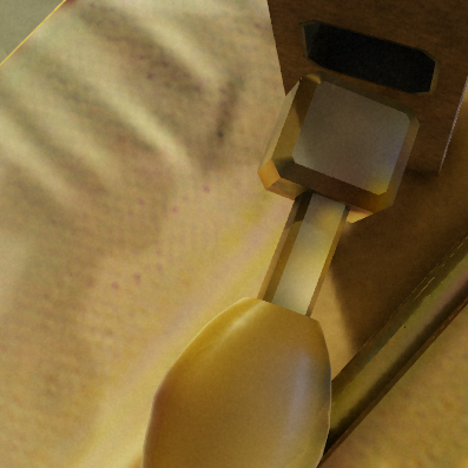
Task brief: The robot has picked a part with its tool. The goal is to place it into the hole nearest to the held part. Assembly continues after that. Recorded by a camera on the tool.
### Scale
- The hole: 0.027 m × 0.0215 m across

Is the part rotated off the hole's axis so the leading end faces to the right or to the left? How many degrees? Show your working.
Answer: Leading end at (355, 97)
50 mm back along its center line: (278, 328)
If it were straight, that would be at (275, 327)
The difference has a component of 3.3 px to the right
At about 5.17 px/mm, that's 3.3 / 5.17 = 0.6 mm
Its tail end leans asin(0.6 / 50) = 1° that way, so its leading end points to the left
So: left, 1 degree
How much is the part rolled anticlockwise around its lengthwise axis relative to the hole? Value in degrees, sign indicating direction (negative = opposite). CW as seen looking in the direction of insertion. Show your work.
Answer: Across its leading end, its midline runs from (304, 77) to (405, 117)
Matched to the hole, that would run from (302, 83) to (408, 112)
So it's rolled about 18° clockwise
So: -18
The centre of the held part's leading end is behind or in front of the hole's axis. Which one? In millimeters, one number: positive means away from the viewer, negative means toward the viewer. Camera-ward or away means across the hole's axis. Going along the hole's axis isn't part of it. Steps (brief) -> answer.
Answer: Leading end at (355, 97), hole at (368, 59)
Gap along the axis ≈ 6.9 mm
Pushed straight in, it lands at (365, 68)
Its miss has a component of 9.1 px away from the viewer
Scale that way ≈ 1.91 px/mm
Offset = 9.1 / 1.91 = 4.8 mm
So: 4.8
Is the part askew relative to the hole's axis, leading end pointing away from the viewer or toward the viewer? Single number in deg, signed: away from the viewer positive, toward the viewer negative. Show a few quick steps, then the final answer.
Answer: If it were straight, the part would be seen about 69° from end-on
It's seen about 70° from end-on
Its tail end leans 70 - 69 = 1° away from the viewer, so its leading end points toward the viewer
So: -1
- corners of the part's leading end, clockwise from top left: (315, 64), (420, 107), (391, 127), (294, 88)
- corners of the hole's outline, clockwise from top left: (302, 18), (437, 55), (428, 97), (308, 63)
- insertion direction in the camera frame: [0.33, -0.91, 0.24]
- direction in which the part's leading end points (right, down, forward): [0.32, -0.92, 0.23]
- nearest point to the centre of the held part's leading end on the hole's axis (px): (357, 89)
